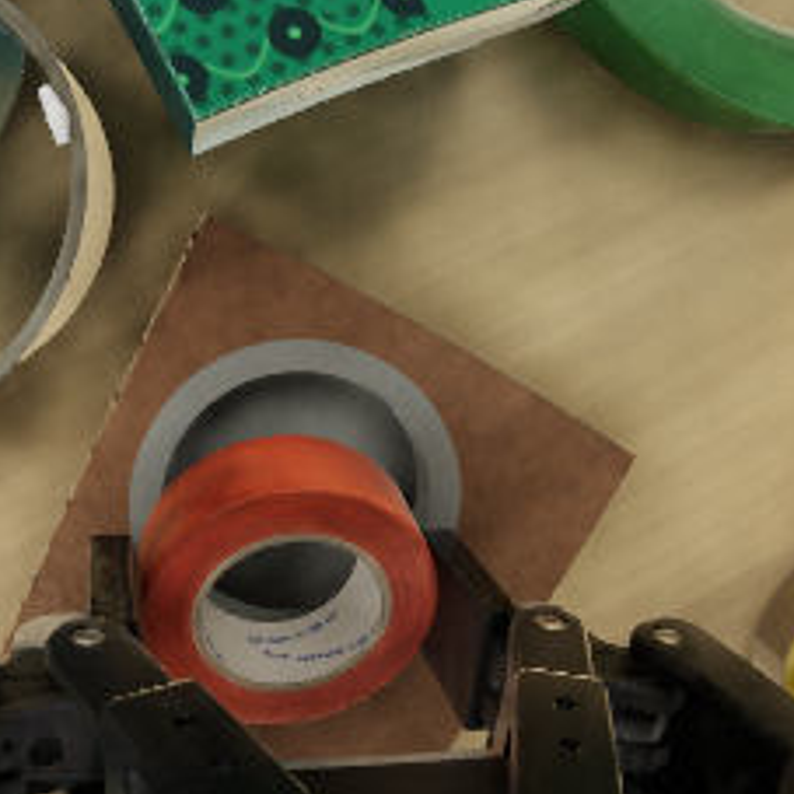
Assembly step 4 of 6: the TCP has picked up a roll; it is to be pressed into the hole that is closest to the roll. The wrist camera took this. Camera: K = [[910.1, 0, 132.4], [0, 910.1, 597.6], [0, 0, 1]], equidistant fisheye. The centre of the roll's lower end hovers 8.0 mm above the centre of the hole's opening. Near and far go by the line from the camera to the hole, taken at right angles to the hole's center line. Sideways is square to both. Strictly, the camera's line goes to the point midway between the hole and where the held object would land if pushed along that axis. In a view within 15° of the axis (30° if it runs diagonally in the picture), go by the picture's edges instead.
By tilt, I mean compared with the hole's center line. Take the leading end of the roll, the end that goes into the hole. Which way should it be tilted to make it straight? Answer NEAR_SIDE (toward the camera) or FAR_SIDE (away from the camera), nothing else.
FAR_SIDE

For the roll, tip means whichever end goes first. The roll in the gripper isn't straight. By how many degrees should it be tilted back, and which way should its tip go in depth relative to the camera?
14°, tip away from the camera

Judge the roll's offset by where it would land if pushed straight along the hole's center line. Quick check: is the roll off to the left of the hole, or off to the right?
It's off to the left.

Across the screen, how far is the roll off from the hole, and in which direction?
7 mm to the left

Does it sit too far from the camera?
Yes.

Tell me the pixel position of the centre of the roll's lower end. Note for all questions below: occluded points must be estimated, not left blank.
(276, 556)

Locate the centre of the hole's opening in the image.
(298, 508)

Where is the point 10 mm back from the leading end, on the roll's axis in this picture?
(285, 587)

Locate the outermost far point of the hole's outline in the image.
(336, 625)

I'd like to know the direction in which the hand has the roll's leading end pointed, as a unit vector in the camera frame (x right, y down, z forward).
[-0.02, -0.61, 0.79]

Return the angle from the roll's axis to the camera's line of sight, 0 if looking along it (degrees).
37°

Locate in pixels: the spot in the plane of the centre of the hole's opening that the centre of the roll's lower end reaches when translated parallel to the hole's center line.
(272, 541)

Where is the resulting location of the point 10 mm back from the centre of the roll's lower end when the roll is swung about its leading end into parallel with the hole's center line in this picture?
(282, 576)
